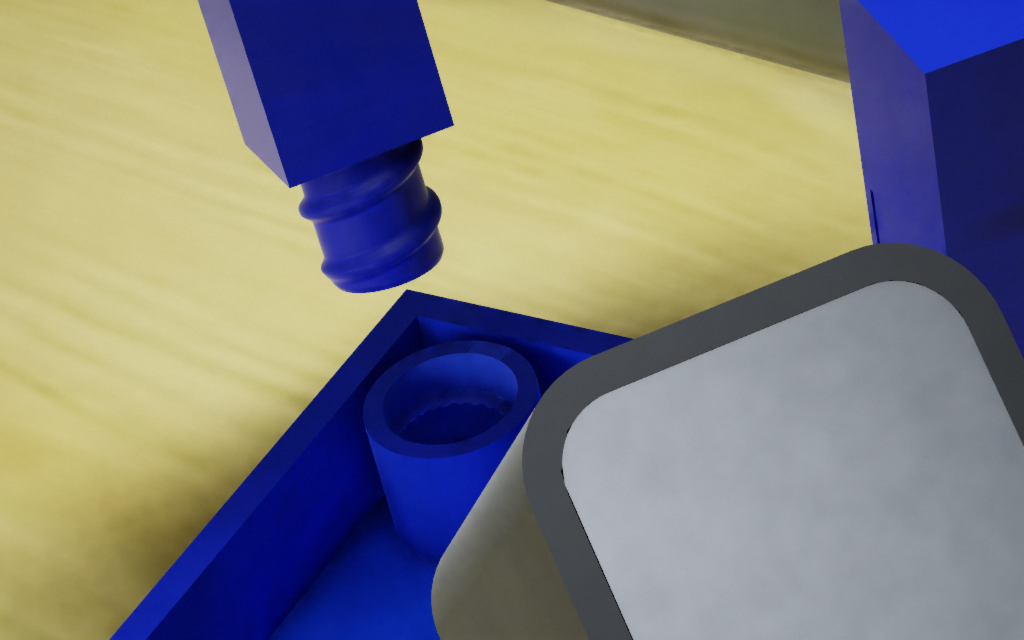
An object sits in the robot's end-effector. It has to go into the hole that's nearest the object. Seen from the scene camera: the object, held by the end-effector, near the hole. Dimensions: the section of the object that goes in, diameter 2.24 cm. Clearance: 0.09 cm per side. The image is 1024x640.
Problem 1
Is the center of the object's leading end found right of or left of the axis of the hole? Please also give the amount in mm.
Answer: 4.2 mm left
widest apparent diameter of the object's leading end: 119 px
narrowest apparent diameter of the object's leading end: 43 px
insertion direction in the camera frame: [0.19, 0.77, 0.61]
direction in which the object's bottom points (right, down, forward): [0.26, 0.88, 0.39]
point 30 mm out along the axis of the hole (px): x=413, y=266
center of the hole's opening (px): x=449, y=398

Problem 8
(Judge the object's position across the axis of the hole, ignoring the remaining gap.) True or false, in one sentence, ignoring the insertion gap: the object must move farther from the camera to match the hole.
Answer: False, it must not move farther from the camera.
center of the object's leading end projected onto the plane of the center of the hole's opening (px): x=424, y=397

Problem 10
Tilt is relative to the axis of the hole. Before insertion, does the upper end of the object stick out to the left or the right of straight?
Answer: left

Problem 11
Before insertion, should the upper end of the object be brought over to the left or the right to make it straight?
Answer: right
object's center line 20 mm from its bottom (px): x=354, y=161
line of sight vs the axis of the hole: 51.0°
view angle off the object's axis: 68.8°

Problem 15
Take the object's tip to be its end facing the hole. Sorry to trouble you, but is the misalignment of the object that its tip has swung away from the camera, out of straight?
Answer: No
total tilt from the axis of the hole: 15.2°
